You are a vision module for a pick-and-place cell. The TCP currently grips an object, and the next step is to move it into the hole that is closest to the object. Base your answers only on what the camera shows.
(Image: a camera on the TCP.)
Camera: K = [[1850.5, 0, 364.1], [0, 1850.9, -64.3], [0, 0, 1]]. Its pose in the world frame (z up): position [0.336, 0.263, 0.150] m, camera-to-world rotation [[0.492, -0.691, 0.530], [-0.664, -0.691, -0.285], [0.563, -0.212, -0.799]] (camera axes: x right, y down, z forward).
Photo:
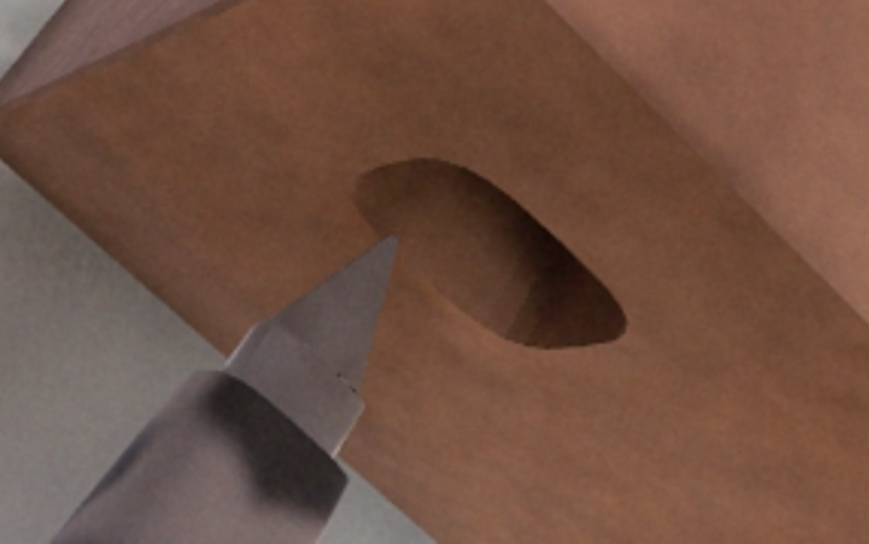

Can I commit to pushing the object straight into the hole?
No. Move the object 6 mm right and 3 mm towards the camera. Then push it straight in.

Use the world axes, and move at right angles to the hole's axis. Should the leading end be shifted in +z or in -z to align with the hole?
+z

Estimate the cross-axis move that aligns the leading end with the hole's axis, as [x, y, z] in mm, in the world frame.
[0.0, -4.1, 5.0]

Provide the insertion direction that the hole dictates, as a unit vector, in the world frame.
[1.00, 0.00, 0.00]

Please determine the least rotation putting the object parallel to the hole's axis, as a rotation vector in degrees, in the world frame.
[0, 1, 1]
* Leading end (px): (393, 237)
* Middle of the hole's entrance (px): (484, 257)
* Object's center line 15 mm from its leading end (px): (275, 416)
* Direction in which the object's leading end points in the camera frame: [0.52, -0.68, 0.51]
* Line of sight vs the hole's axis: 64°
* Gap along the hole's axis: 1 mm
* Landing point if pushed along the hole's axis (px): (401, 225)
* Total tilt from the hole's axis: 2°
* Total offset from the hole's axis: 6 mm
